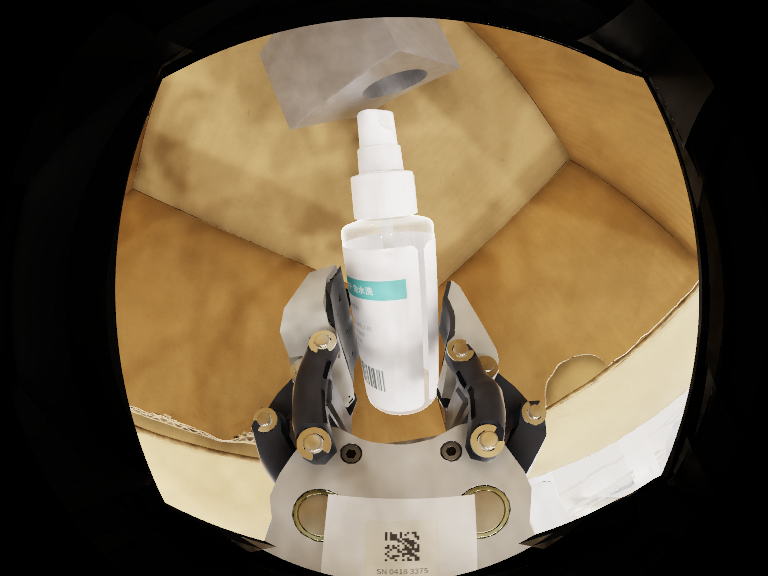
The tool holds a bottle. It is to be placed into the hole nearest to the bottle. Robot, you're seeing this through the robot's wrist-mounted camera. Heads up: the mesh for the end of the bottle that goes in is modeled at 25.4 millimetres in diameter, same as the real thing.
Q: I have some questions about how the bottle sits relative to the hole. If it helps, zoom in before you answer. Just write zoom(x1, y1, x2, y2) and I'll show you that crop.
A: zoom(240, 0, 600, 360)
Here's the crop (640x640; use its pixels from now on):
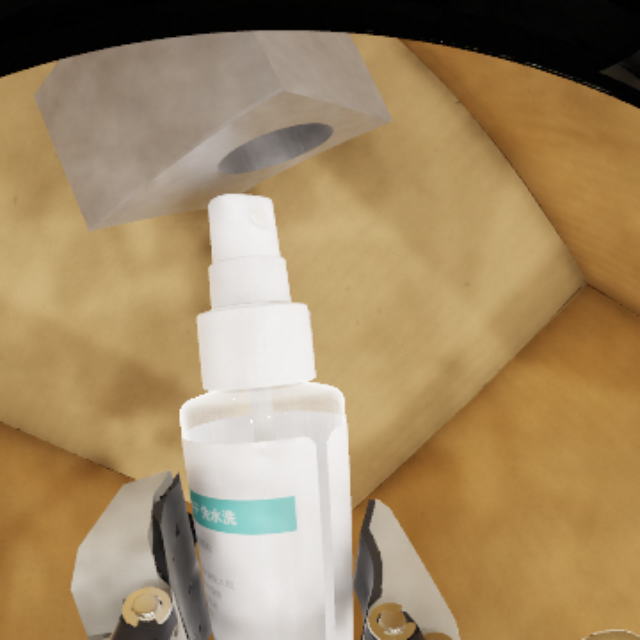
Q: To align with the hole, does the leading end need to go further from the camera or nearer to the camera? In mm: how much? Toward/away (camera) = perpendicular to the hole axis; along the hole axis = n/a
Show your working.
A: Leading end at (239,200), hole at (275,149)
Gap along the axis ≈ 7.1 mm
Pushed straight in, it lands at (228,174)
Its miss has a component of 7.1 px further from the camera
Scale that way ≈ 1.13 px/mm
Offset = 7.1 / 1.13 = 6.3 mm
=> 6.3 mm nearer
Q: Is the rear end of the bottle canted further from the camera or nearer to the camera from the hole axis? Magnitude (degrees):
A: 7° nearer
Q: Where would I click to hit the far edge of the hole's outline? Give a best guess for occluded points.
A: (278,163)
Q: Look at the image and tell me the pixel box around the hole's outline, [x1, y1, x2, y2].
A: [217, 123, 333, 174]
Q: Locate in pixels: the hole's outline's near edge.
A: (271,131)
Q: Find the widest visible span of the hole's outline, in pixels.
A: 122
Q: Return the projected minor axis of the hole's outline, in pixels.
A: 33
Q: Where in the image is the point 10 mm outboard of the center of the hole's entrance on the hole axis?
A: (292,187)
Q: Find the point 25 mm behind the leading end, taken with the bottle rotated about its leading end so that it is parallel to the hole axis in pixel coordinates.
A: (278,294)
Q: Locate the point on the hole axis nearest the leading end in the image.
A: (287,176)
